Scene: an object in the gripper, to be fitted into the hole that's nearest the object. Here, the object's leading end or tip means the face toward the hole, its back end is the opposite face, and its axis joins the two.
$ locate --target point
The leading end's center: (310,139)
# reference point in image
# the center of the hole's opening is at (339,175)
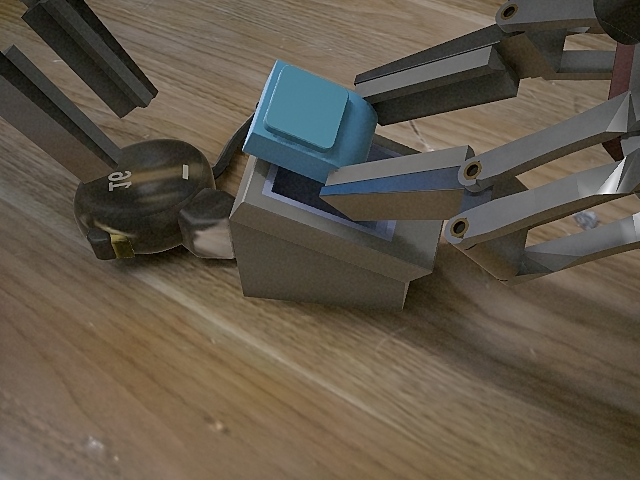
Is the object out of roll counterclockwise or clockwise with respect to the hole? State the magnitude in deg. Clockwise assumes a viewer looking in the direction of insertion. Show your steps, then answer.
Across its leading end, its midline runs from (254,116) to (364,161)
Matched to the hole, that would run from (253,117) to (365,160)
So it's rolled about 1° clockwise
=> clockwise, 1°

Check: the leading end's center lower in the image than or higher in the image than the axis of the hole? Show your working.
Leading end at (310,139), hole at (339,175)
Gap along the axis ≈ 5.7 mm
Pushed straight in, it lands at (306,144)
Its miss has a component of 27.7 px toward the top of the picture
Scale that way ≈ 2.34 px/mm
Offset = 27.7 / 2.34 = 11.8 mm
=> higher

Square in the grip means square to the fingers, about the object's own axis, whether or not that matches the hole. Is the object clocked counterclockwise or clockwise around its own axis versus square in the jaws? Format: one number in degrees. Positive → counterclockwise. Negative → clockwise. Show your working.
Across its leading end, its midline runs from (254,116) to (364,161)
Square in the fingers, that would run from (254,115) to (364,161)
So it's rolled about 0°
=> 0

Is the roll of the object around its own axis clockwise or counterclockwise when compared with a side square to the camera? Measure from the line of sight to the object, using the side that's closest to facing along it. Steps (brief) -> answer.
Across its leading end, its midline runs from (254,116) to (364,161)
Square to the camera, that would run from (261,102) to (358,175)
So it's rolled about 17° counterclockwise
=> counterclockwise
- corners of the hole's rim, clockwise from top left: (294,116), (403,160), (385,234), (270,191)
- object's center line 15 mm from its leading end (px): (321,124)
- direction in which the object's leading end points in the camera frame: [-0.29, 0.24, 0.92]
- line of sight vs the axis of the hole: 27°
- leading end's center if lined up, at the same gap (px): (344,171)
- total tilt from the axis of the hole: 2°
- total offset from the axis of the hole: 18.6 mm
